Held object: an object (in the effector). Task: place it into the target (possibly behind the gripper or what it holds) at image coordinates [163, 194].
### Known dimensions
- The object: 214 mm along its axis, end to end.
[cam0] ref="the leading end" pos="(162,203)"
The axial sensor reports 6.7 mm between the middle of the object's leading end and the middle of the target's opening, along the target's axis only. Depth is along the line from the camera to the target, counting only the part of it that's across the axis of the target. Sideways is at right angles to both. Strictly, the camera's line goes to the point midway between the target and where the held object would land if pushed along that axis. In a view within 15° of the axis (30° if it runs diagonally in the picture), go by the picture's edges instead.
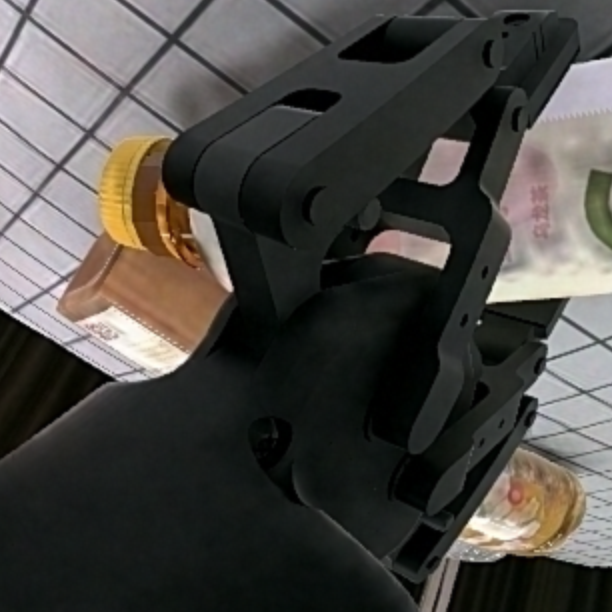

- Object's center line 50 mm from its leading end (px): (310,202)
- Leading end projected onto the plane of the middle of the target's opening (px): (145,201)
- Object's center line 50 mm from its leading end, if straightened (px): (313,218)
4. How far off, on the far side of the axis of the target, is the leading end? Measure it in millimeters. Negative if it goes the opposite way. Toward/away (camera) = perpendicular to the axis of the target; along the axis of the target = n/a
-10.9
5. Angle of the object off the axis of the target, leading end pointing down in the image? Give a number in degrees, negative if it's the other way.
5
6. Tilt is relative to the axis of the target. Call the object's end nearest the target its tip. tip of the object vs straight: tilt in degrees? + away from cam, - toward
+4°
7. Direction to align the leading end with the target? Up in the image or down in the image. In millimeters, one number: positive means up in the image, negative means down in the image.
3.0
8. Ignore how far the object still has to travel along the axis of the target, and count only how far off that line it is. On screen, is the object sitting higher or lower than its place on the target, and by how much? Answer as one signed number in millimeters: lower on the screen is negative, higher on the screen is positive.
-3.0 mm
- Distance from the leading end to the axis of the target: 11.3 mm
